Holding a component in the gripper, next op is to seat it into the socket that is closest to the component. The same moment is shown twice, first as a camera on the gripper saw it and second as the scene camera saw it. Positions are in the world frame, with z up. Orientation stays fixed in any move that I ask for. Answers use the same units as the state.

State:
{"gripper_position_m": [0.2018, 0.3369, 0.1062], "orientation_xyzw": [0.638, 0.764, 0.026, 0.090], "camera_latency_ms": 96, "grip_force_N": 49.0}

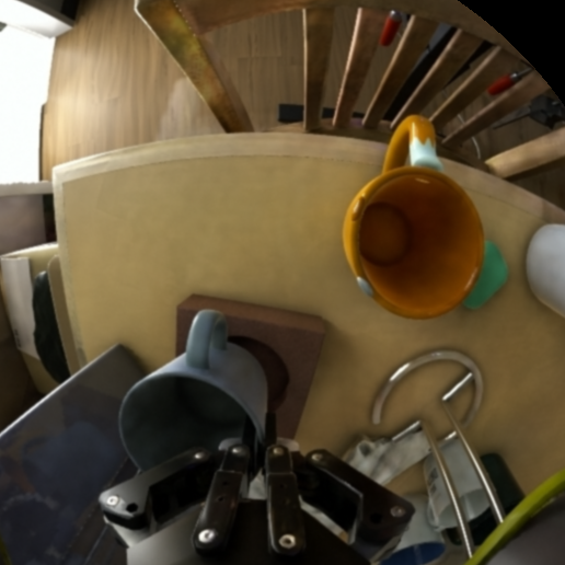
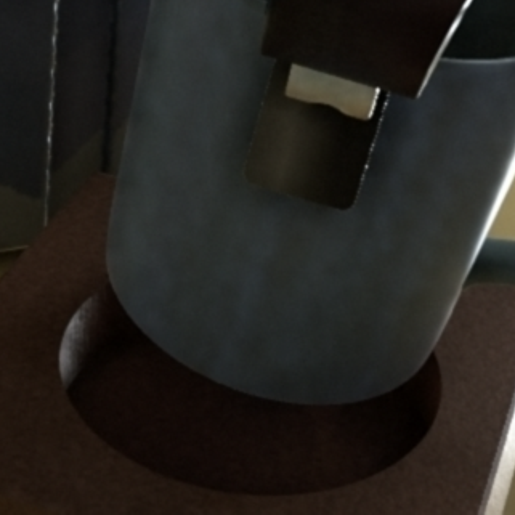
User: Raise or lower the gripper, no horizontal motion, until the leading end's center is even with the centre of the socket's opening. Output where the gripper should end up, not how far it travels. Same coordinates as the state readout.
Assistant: [0.2018, 0.3369, 0.0945]

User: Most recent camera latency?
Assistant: 96 ms

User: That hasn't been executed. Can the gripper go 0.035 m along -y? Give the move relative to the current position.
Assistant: [0.0000, -0.0350, 0.0000]
